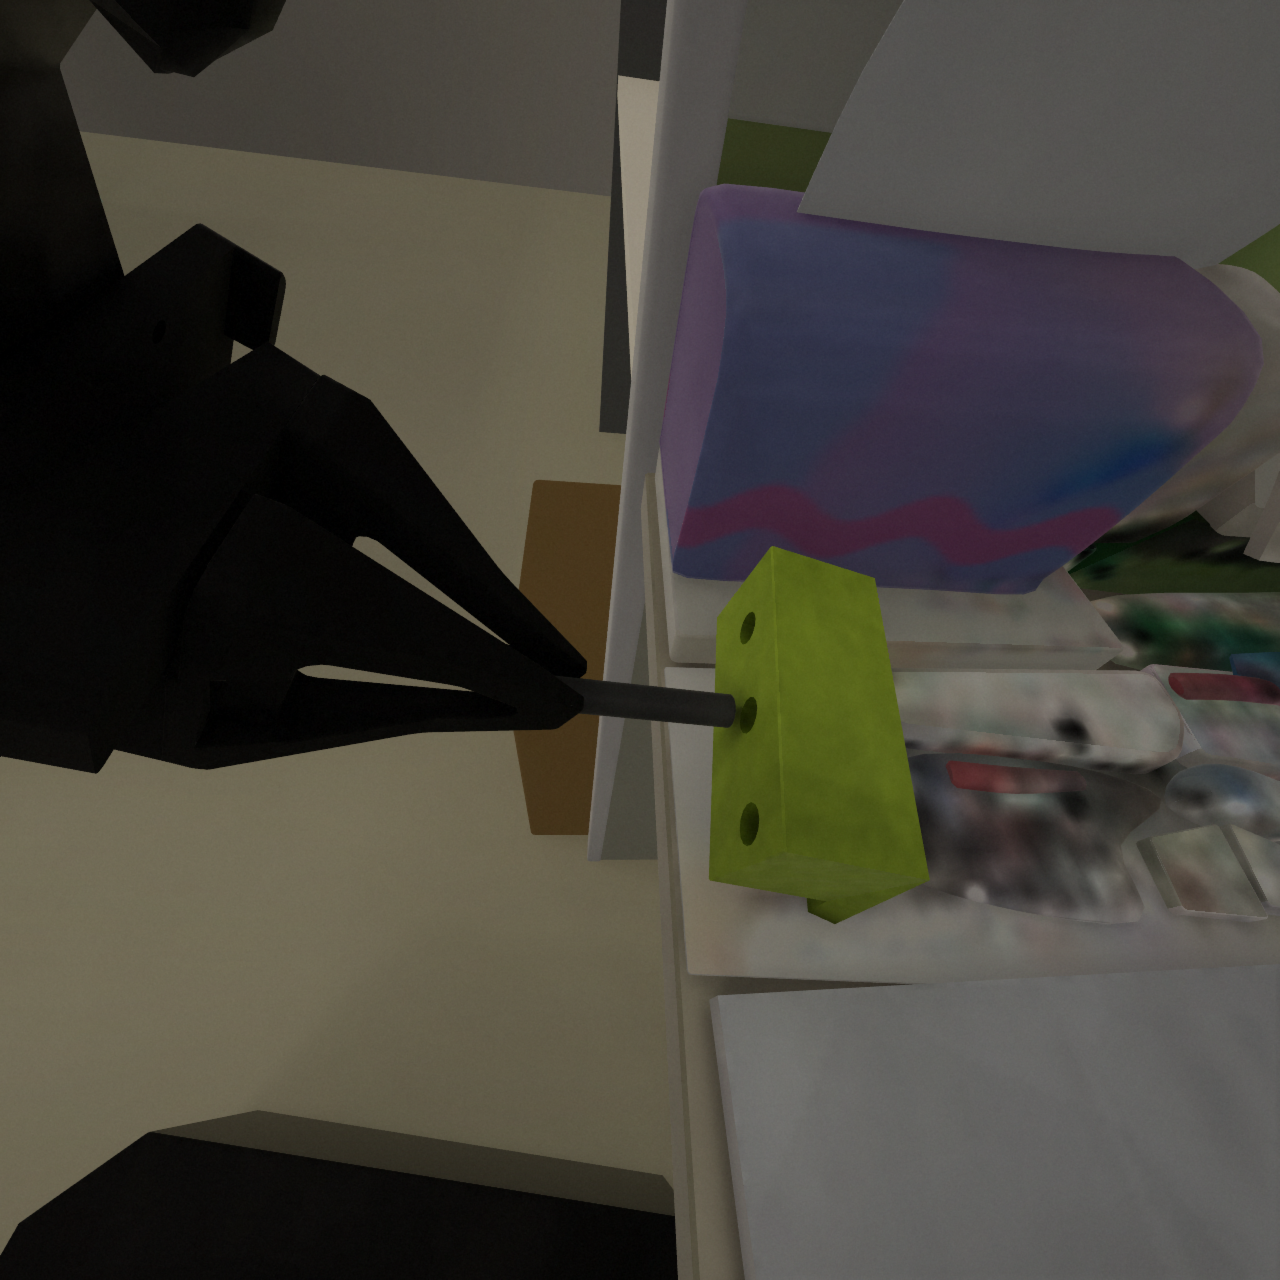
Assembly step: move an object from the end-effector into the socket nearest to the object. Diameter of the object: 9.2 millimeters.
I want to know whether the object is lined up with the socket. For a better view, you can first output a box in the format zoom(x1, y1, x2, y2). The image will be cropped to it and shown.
zoom(590, 610, 790, 810)
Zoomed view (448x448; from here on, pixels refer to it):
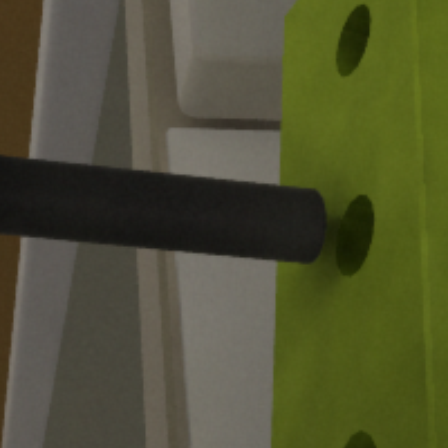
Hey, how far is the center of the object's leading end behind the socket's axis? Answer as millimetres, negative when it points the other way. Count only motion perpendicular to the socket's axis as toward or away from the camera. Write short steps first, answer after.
Leading end at (315, 226), socket at (354, 235)
Gap along the axis ≈ 3.1 mm
Pushed straight in, it lands at (339, 232)
Its miss has a component of 15.2 px away from the viewer
Scale that way ≈ 3.43 px/mm
Offset = 15.2 / 3.43 = 4.4 mm
Answer: 4.4
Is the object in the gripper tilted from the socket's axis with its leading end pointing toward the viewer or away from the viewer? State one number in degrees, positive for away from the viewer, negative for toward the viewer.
-3
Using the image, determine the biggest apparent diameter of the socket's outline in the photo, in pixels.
83
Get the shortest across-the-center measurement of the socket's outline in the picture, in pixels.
35
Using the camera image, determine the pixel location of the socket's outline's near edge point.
(372, 239)
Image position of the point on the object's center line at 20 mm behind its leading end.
(154, 210)
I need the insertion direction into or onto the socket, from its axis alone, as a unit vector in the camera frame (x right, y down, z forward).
[0.95, 0.25, 0.19]
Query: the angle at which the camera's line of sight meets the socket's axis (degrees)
66
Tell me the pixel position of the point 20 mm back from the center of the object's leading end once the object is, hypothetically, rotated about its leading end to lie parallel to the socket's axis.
(159, 188)
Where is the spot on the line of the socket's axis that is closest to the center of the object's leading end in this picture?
(330, 229)
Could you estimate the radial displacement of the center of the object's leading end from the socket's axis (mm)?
4.4
